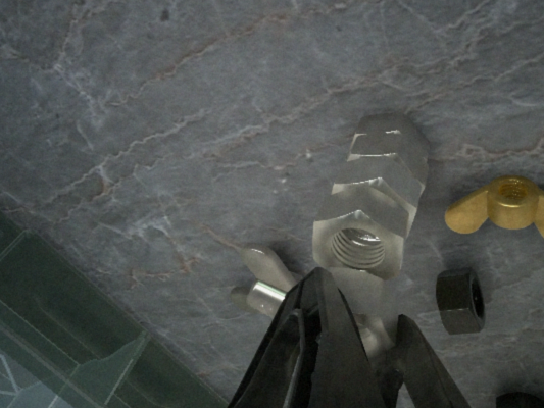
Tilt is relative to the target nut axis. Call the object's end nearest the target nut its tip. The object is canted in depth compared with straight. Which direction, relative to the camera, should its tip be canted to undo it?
Away from the camera
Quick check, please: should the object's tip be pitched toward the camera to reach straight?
No
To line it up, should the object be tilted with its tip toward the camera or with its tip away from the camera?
Tilt it 9° with its tip away from the camera.
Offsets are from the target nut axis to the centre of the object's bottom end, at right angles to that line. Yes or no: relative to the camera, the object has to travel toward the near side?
Yes
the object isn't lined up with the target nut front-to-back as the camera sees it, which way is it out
back, away from the camera
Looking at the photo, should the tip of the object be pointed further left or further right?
It should be pointed further right.
